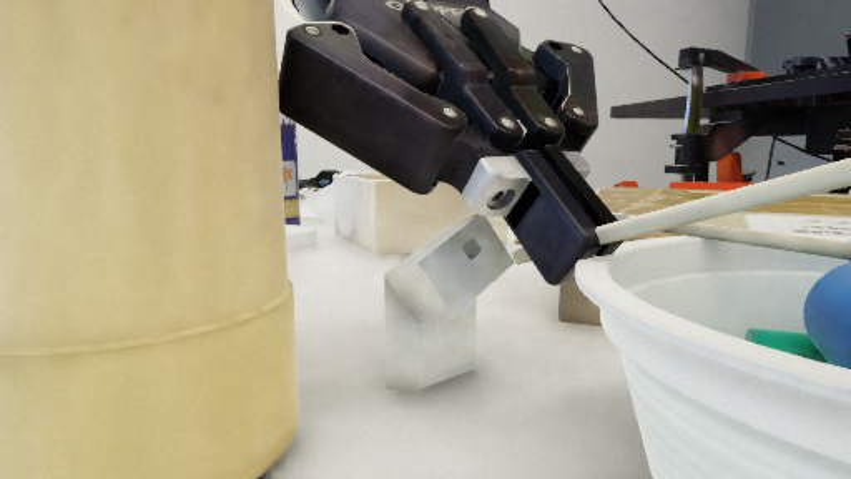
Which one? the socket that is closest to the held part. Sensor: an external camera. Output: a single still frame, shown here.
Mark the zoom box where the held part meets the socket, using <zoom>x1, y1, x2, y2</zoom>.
<zoom>430, 190, 600, 360</zoom>
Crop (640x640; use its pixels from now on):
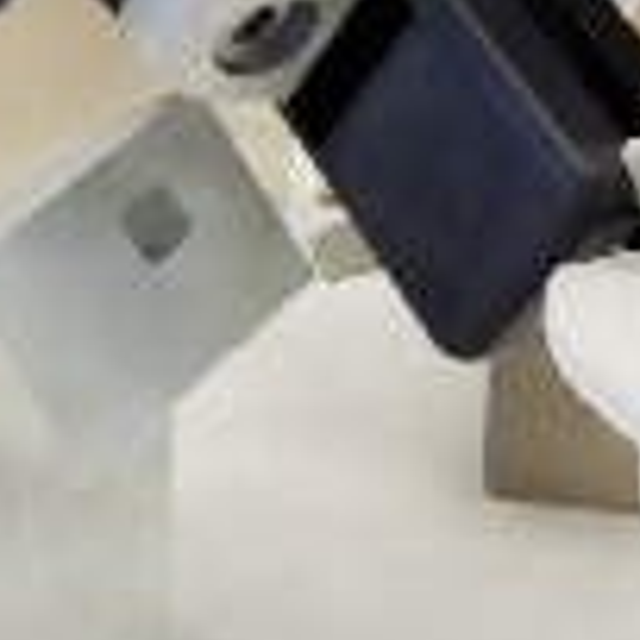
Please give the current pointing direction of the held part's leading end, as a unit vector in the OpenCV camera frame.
[-0.49, 0.19, 0.85]
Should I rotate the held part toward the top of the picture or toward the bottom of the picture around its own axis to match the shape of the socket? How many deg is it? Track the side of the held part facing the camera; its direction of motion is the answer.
Hard to tell from this view: somewhere between 12 deg up and 20 deg down. A closer look or another angle would help.
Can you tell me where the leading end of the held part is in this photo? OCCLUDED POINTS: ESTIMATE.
(332, 252)
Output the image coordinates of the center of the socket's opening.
(156, 223)
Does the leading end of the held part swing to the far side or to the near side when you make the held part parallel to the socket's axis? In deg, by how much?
Can't tell exactly from this view: probably between 20 deg to the near side and 23 deg to the far side. A closer look or another angle would help.
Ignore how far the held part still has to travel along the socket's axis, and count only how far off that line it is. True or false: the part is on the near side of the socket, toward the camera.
False
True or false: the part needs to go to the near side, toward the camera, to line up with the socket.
True
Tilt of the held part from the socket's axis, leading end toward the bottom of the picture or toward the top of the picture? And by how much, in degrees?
Can't tell exactly from this view: probably between 7 deg up and 37 deg down. I'd look again from closer, or from another side.
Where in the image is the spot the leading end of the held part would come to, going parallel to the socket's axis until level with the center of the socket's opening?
(211, 286)
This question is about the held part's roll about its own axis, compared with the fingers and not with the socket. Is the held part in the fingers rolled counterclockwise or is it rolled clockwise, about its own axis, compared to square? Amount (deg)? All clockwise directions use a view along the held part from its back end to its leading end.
Can't tell exactly from this view: somewhere between 1 deg clockwise and 31 deg counterclockwise. I'd look again from closer, or from another side.
